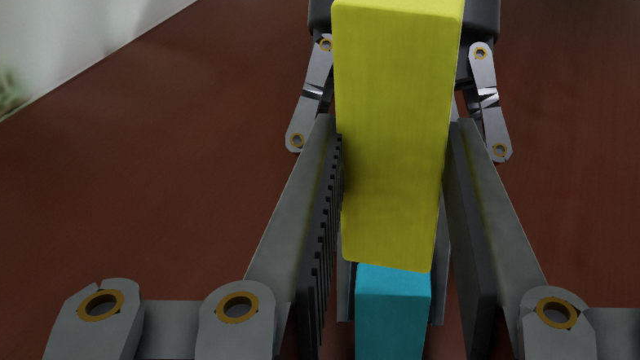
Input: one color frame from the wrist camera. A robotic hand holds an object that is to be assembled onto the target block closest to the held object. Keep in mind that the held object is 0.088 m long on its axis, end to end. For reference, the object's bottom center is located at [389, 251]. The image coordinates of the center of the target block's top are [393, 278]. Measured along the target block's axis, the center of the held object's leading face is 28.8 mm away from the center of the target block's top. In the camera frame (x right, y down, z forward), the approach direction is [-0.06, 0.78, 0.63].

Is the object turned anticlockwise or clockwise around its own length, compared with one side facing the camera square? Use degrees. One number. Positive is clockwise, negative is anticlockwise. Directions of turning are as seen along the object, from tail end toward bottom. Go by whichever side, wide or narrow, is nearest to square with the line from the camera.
9
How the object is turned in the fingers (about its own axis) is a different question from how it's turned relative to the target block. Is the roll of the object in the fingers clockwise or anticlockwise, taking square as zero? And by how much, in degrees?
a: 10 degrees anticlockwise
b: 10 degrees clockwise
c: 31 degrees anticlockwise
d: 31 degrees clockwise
b
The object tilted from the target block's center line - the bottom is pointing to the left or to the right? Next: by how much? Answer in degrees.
Right, 1 degree
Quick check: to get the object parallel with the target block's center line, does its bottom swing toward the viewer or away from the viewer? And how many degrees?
Away, 2 degrees
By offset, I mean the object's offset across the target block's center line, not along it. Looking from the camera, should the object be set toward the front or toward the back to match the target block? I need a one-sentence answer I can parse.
It should be set toward the back.
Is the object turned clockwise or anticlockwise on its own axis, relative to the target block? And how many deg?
Clockwise, 10 degrees
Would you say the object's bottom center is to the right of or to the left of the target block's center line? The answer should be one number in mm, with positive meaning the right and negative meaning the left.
-2.0
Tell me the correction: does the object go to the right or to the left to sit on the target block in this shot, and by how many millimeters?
To the right, 2.0 millimeters
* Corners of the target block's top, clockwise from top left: [357, 261], [429, 263], [431, 296], [354, 294]
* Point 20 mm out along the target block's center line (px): [395, 245]
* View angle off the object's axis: 39 degrees
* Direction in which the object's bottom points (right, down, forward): [-0.05, 0.79, 0.61]
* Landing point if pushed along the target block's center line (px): [386, 300]
